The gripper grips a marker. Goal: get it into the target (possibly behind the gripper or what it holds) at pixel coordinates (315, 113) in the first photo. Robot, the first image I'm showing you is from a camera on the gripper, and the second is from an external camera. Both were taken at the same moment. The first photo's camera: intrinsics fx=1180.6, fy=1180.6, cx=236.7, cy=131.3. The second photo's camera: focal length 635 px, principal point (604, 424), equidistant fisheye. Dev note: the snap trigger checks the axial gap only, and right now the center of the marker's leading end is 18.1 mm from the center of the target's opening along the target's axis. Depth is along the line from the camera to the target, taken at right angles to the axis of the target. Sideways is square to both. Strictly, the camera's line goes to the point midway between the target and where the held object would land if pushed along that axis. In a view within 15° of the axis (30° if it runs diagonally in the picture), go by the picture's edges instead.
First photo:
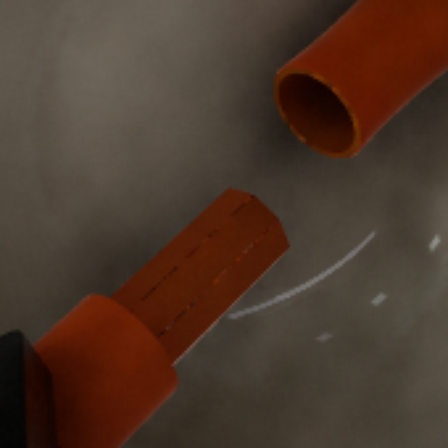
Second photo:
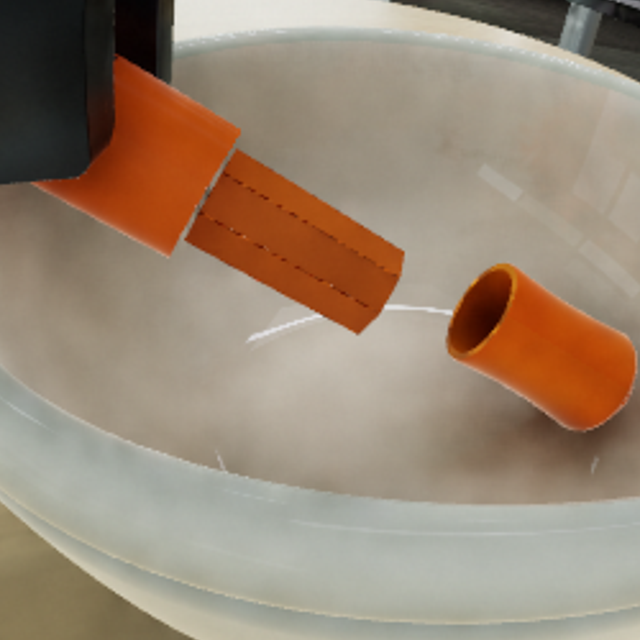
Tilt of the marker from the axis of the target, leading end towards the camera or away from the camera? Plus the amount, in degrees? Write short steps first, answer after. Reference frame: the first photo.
If it were straight, the marker would be seen about 62° from end-on
It's seen about 62° from end-on
Its tail end leans 62 - 62 = 0°
Answer: 0 deg
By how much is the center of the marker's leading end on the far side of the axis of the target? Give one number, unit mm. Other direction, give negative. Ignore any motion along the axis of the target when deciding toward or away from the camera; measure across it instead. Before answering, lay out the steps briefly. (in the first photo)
The first photo: leading end at (254, 223), target at (315, 113)
The second photo: leading end at (376, 291), target at (479, 310)
Let g be the gap along the axis, d the offset away from the first photo's camera, and s the offset downward in the first photo
s ≈ 5.9 mm
In the first photo it looks 17.9 mm out along the axis: 0.83 g + 0.55 d - 0.01 s = 17.9
In the second photo it looks 5.1 mm across the axis (down is positive): 1.0 d - 0.01 s = 5.1
Solving: g = 18.2 mm, d = 5.2 mm
Answer: +5.2
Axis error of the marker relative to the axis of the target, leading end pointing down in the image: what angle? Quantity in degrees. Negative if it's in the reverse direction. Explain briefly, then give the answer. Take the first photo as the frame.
Leading end at (254, 223)
30 mm back along its center line: (115, 357)
If it were straight, that would be at (113, 357)
The difference has a component of 1.5 px down in the image
At about 7.33 px/mm, that's 1.5 / 7.33 = 0.2 mm
Its tail end leans asin(0.2 / 30) = 0° that way
Answer: 0
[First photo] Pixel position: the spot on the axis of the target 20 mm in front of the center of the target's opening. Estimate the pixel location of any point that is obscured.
(231, 191)
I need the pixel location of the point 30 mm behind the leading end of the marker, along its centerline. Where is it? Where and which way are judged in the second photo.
(185, 181)
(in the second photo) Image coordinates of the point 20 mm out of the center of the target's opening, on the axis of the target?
(374, 246)
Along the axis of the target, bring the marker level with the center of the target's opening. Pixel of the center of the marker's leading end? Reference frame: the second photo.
(476, 348)
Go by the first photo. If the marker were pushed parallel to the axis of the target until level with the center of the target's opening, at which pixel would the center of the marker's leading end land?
(328, 153)
